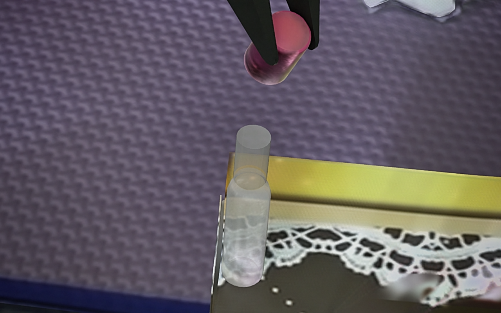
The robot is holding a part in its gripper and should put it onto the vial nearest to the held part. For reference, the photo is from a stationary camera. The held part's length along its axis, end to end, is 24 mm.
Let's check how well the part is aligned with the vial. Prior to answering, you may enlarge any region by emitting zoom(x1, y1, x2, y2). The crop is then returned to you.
zoom(170, 0, 420, 250)
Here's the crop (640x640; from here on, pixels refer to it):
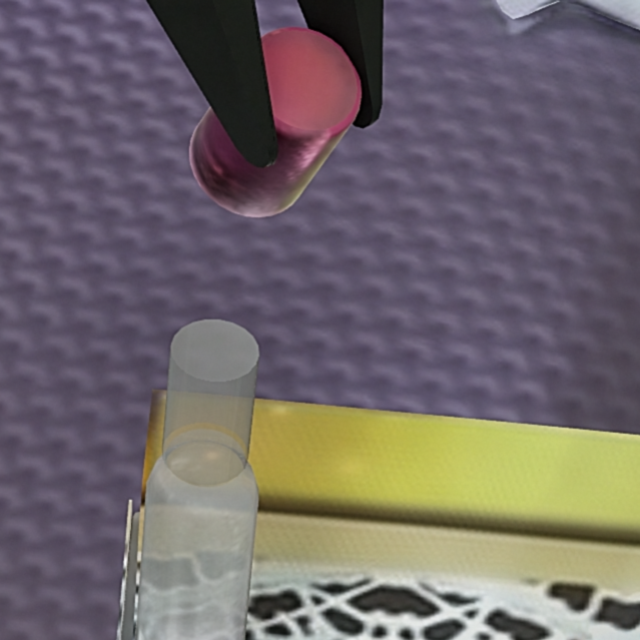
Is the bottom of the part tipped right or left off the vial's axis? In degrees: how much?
left, 16 deg
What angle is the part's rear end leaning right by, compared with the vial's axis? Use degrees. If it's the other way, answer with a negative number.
16
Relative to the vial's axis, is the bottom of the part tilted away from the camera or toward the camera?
away
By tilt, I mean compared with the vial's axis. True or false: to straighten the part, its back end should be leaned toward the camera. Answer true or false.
false
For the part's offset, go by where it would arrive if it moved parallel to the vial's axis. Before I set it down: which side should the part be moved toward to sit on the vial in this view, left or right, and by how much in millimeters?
Left, 2.0 millimeters
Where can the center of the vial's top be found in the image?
(215, 350)
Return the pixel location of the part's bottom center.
(247, 161)
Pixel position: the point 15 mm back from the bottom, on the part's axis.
(283, 110)
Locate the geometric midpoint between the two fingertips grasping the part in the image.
(315, 150)
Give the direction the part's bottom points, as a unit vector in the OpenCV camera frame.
[-0.31, 0.41, 0.86]
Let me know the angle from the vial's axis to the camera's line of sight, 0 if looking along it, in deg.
45 deg
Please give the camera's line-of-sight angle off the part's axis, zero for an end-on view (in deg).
34 deg
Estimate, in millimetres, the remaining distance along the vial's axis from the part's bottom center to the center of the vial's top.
35.9 mm
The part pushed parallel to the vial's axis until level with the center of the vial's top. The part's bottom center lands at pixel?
(229, 349)
